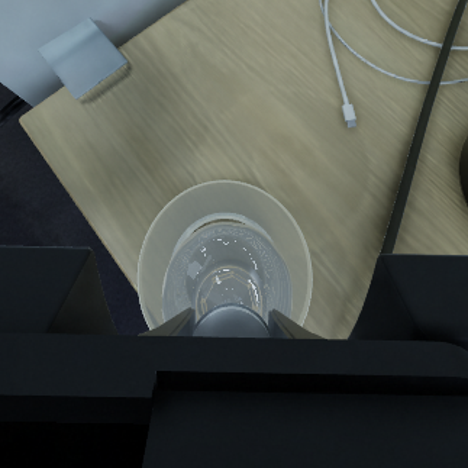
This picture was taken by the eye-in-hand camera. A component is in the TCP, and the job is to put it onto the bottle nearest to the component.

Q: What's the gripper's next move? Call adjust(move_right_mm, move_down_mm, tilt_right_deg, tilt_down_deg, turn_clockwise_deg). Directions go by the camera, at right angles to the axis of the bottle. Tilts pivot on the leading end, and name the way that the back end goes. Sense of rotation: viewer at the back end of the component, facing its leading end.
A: adjust(-0.3, -11.5, 1, 4, 0)

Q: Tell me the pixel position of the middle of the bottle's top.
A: (229, 305)

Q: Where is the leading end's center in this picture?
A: (231, 355)

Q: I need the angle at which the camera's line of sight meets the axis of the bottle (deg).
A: 6°

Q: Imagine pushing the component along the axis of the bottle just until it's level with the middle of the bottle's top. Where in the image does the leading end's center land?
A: (229, 342)
